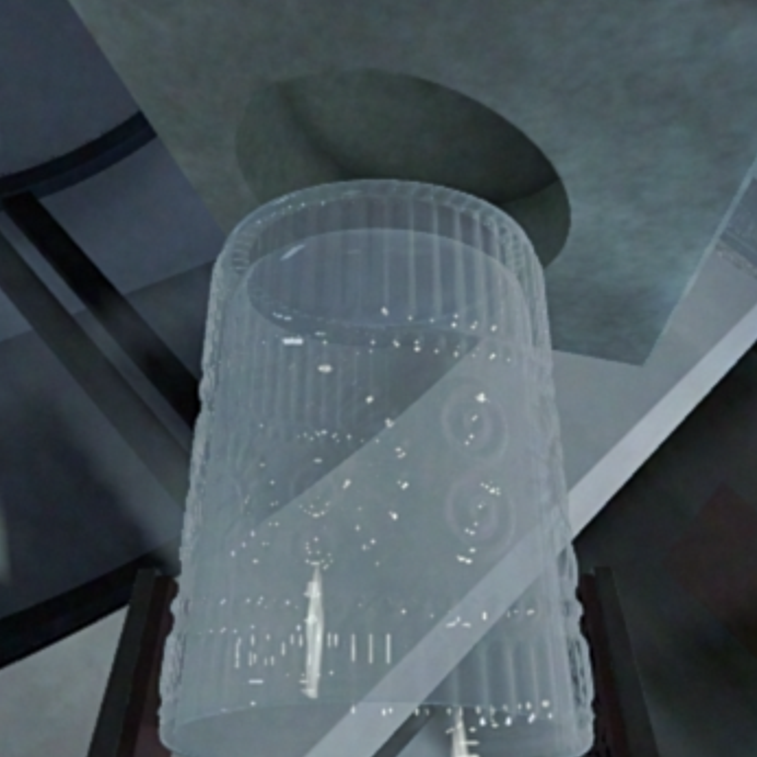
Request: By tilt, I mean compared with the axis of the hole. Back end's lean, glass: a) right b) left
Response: a
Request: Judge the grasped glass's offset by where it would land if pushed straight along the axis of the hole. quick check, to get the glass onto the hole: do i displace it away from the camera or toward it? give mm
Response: toward the camera, 7.6 mm
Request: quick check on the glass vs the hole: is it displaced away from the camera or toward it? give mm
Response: away from the camera, 7.6 mm
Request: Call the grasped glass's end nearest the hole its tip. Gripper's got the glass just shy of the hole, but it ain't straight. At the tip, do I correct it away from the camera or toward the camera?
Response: Toward
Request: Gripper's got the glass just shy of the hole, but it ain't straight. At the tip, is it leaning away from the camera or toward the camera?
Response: Away
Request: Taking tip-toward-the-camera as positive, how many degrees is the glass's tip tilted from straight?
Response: -3 degrees
